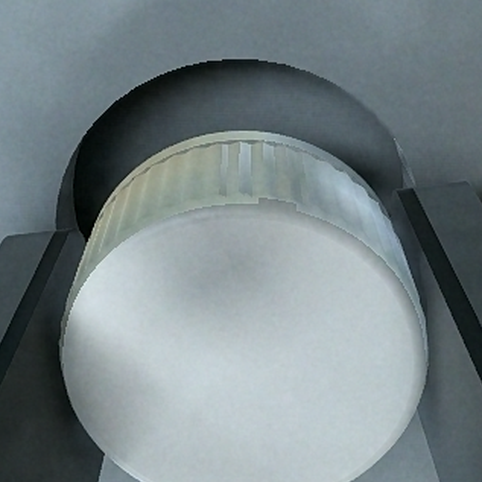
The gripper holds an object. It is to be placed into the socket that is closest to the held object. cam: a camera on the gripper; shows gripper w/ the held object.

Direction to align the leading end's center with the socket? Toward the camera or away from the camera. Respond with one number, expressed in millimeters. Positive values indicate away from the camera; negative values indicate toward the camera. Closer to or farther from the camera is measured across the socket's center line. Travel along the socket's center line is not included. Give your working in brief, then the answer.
Leading end at (243, 278), socket at (237, 238)
Gap along the axis ≈ 2.8 mm
Pushed straight in, it lands at (242, 266)
Its miss has a component of 27.7 px away from the camera
Scale that way ≈ 8.4 px/mm
Offset = 27.7 / 8.4 = 3.3 mm
Answer: -3.3
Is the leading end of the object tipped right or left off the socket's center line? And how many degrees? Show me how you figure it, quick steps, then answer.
Leading end at (243, 278)
10 mm back along its center line: (242, 331)
If it were straight, that would be at (243, 331)
The difference has a component of 1.0 px left
At about 10.82 px/mm, that's 1.0 / 10.82 = 0.1 mm
Its back end leans asin(0.1 / 10) = 1° that way, so its leading end points right
Answer: right, 1°
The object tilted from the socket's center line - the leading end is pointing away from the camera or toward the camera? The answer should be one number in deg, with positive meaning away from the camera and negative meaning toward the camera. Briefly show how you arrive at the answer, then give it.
If it were straight, the object would be seen about 29° from end-on
It's seen about 29° from end-on
Its back end leans 29 - 29 = 0°
Answer: 0
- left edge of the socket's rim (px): (56, 239)
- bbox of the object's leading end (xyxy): [87, 129, 401, 407]
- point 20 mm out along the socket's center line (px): (237, 345)
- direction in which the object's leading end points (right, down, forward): [0.03, -0.37, 0.93]
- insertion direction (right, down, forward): [0.02, -0.37, 0.93]
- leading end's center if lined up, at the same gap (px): (237, 250)
